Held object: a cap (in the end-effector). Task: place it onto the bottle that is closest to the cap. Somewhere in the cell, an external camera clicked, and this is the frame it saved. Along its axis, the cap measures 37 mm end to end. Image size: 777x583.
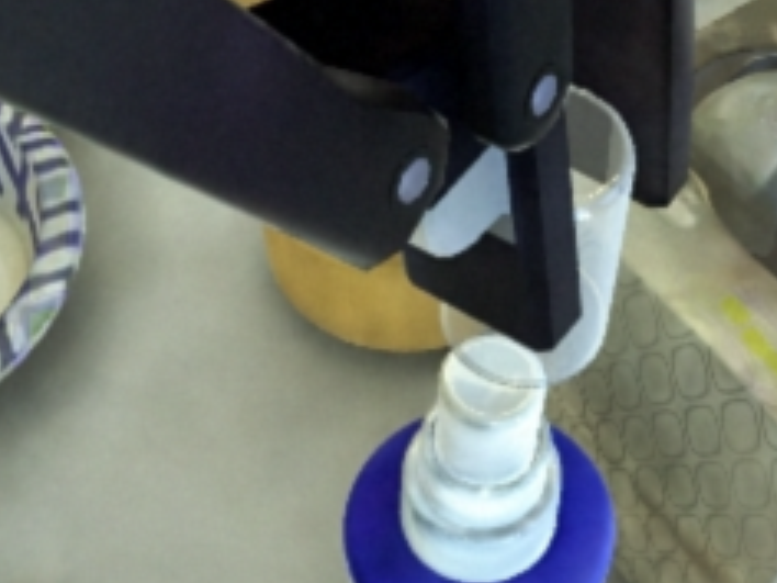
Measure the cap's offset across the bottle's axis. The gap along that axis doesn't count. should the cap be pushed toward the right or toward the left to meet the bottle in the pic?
toward the left
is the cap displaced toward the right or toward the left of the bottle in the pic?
toward the right
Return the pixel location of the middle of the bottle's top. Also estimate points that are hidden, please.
(492, 377)
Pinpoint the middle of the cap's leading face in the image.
(523, 314)
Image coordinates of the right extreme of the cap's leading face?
(606, 322)
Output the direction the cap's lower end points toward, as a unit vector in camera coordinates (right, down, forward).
[0.15, 0.50, 0.85]
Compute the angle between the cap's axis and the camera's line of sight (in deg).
32
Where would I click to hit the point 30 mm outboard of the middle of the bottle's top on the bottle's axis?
(499, 259)
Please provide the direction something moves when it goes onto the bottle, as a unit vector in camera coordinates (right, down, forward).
[0.17, 0.53, 0.83]
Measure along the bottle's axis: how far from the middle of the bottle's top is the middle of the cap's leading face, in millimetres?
17.9 mm
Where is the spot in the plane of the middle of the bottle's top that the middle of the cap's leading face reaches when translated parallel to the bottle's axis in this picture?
(517, 381)
